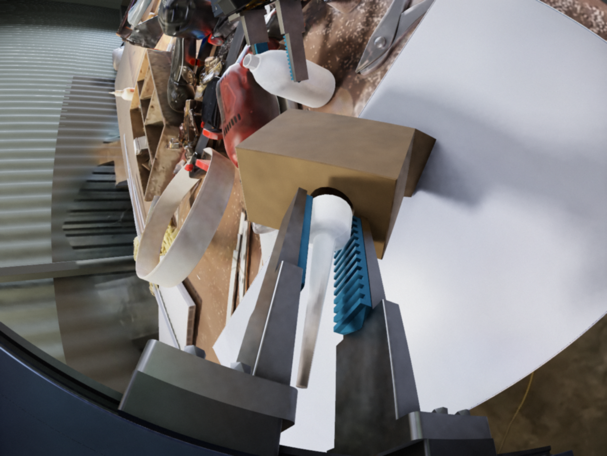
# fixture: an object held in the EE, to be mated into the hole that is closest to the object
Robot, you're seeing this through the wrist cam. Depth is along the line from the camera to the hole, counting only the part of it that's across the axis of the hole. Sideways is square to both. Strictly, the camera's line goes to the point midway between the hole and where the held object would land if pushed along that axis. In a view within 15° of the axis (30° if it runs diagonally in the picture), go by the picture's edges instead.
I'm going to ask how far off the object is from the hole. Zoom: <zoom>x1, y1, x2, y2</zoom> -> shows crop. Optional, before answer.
<zoom>150, 120, 440, 410</zoom>
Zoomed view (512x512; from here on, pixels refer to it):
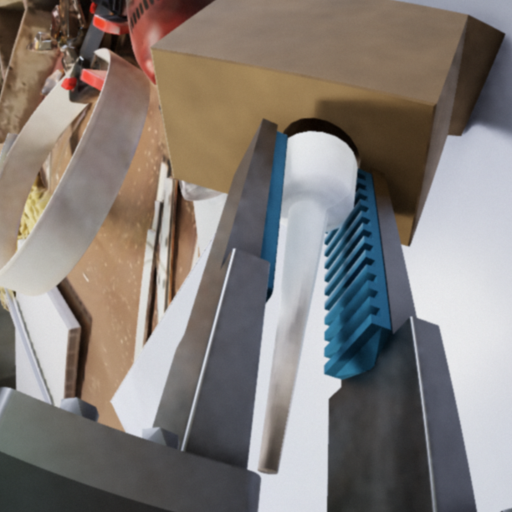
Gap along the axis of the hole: 7.3 mm
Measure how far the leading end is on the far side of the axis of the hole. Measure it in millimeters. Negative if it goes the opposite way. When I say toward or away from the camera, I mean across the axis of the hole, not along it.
-3.6
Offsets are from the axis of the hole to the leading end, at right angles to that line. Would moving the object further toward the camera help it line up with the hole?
No
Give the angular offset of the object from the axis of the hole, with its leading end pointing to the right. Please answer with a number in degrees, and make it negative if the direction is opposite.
-16
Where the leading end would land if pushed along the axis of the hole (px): (326, 146)
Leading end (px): (315, 163)
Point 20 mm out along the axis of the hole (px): (286, 206)
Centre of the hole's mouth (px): (319, 154)
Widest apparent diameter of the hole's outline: 85 px
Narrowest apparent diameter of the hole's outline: 63 px
